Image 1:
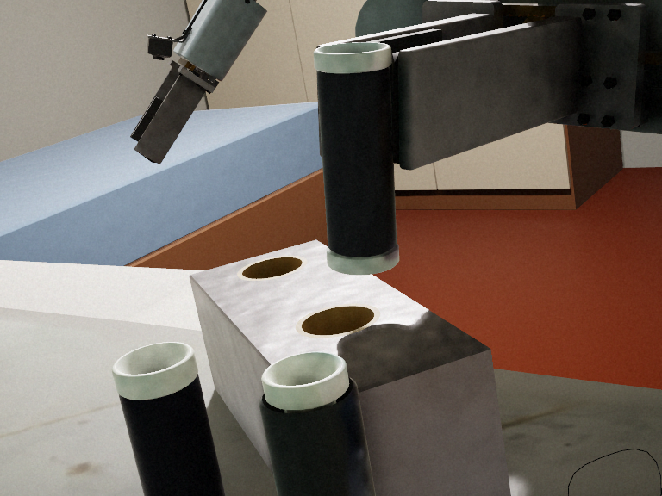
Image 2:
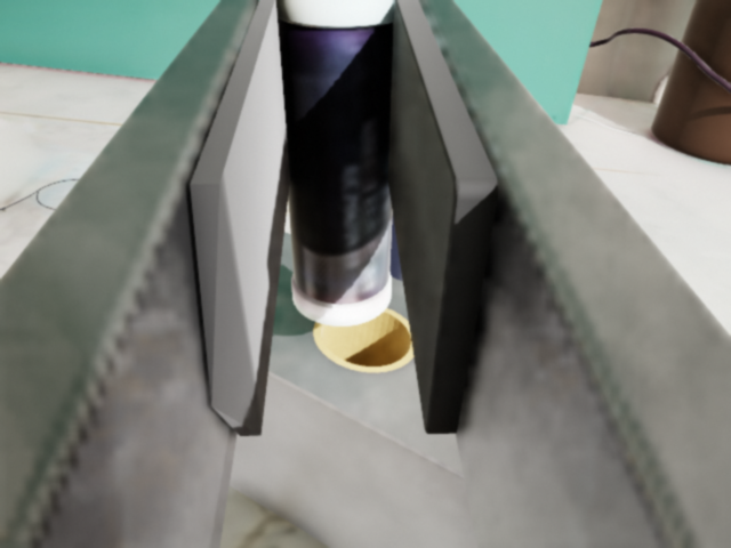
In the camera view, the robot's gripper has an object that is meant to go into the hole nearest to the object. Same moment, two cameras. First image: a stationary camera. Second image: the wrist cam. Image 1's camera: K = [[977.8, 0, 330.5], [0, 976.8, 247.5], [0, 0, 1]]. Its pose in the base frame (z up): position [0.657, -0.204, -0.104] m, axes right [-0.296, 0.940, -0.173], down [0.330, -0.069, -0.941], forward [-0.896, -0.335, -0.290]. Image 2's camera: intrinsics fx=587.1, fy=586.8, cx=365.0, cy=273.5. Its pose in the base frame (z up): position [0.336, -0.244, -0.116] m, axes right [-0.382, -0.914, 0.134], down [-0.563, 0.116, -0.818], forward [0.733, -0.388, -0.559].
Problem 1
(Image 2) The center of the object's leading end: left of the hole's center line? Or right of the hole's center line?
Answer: Left

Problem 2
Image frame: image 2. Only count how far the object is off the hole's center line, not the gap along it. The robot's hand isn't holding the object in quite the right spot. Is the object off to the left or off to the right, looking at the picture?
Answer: It's off to the left.

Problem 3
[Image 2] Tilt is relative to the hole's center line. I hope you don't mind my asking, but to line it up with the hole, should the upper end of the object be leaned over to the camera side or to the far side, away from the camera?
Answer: Far side

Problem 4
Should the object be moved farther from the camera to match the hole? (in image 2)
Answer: Yes

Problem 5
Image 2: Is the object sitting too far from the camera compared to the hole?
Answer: No

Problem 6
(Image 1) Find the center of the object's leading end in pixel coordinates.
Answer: (363, 262)

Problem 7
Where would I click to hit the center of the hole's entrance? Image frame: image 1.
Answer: (337, 320)

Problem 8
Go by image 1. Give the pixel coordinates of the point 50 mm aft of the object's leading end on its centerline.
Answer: (353, 76)

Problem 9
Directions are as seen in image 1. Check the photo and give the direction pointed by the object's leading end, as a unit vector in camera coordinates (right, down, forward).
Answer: [0.06, 0.94, 0.34]

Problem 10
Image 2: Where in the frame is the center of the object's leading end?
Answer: (341, 295)

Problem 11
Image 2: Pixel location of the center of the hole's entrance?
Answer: (366, 335)

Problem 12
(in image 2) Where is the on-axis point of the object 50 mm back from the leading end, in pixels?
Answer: (338, 30)

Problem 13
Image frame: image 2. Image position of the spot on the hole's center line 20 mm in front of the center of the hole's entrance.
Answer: (379, 260)

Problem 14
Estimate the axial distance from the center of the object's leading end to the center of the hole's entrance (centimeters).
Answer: 1.5 cm

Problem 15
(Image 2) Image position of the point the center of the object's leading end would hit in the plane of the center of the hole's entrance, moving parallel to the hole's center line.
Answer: (334, 351)

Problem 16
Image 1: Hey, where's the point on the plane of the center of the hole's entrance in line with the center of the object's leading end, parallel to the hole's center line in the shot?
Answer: (372, 313)
